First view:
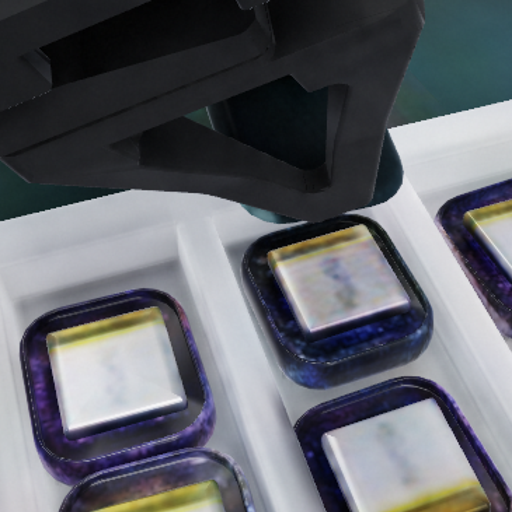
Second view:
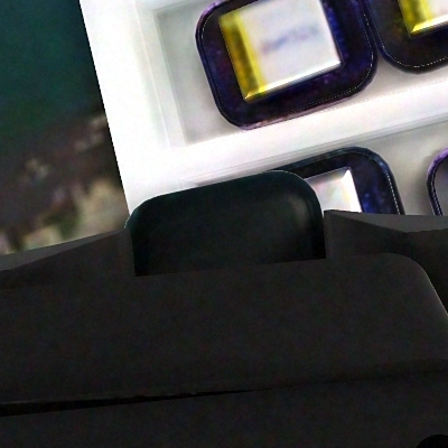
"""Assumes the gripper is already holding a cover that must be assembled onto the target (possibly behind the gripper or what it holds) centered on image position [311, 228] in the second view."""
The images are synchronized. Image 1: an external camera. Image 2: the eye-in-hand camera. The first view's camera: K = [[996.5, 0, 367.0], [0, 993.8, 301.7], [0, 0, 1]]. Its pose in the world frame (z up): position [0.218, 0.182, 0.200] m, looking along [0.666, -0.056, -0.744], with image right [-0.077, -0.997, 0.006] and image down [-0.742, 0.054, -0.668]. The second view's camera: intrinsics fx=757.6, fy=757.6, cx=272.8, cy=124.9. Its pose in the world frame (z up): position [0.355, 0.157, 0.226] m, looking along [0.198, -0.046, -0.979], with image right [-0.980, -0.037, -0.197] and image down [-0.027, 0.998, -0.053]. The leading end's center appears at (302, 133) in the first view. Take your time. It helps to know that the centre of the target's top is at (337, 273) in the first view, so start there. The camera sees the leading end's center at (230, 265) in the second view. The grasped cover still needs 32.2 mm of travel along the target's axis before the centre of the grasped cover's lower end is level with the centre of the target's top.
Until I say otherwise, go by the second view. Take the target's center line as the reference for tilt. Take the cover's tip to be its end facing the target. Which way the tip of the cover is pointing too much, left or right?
It points too much to the left.
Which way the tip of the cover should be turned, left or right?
It should be turned to the right.
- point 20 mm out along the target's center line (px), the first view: (335, 212)
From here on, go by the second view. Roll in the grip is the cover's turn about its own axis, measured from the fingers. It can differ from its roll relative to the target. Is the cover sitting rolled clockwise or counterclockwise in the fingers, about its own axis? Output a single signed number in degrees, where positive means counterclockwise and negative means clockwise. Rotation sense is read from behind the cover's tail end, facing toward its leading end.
7.3
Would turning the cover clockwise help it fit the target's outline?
No.
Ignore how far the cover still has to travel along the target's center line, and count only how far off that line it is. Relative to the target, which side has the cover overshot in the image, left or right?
Left
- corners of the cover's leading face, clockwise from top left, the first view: (193, 72), (350, 47), (416, 197), (247, 233)
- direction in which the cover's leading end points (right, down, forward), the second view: [-0.02, 0.15, 0.99]
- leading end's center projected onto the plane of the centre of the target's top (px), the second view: (260, 250)
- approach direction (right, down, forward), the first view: [-0.01, 0.67, 0.74]
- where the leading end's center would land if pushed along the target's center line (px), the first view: (308, 235)
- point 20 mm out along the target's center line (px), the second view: (299, 235)
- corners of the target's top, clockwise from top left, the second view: (246, 195), (349, 165), (379, 263), (273, 291)
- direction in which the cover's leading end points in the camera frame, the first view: [-0.12, 0.50, 0.86]
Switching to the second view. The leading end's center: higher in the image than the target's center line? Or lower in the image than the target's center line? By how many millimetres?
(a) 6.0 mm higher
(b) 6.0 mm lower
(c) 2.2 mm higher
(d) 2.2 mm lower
b
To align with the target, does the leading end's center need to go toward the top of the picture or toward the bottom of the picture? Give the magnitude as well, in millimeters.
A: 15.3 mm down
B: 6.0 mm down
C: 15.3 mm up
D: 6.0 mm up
D
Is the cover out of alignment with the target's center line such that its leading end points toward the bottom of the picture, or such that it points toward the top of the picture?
down
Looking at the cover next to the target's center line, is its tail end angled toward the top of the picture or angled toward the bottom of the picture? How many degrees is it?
5.4 degrees up
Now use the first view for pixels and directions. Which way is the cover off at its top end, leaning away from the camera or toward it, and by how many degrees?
Toward the camera, 12.1°
